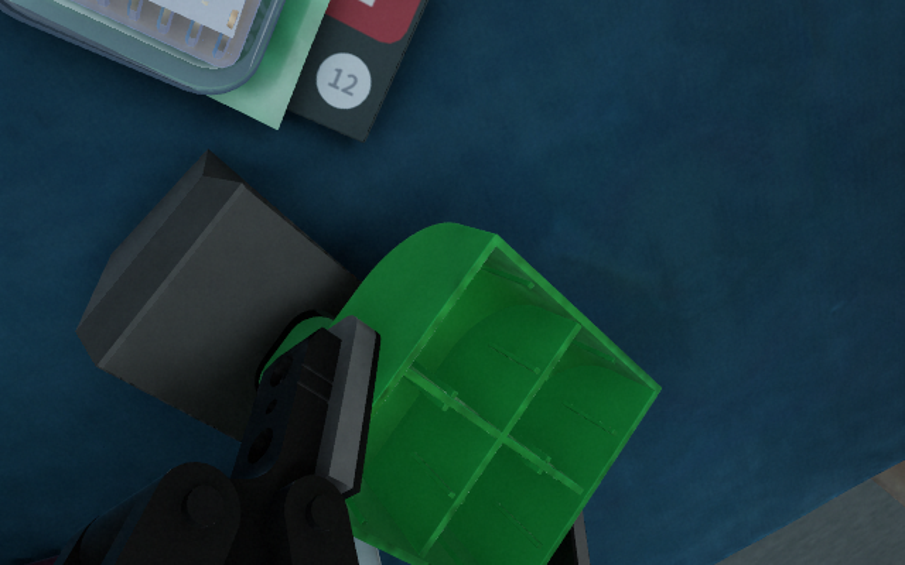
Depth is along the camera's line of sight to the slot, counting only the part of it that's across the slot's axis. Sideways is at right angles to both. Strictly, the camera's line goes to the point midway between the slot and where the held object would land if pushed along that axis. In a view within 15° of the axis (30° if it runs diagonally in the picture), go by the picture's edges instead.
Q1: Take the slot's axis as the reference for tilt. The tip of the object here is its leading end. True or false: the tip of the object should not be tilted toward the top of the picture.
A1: True

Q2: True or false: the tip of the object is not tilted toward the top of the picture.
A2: False

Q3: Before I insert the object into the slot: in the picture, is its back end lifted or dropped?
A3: Dropped

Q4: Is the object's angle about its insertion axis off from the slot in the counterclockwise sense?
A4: Yes.

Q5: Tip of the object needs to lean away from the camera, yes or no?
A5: No
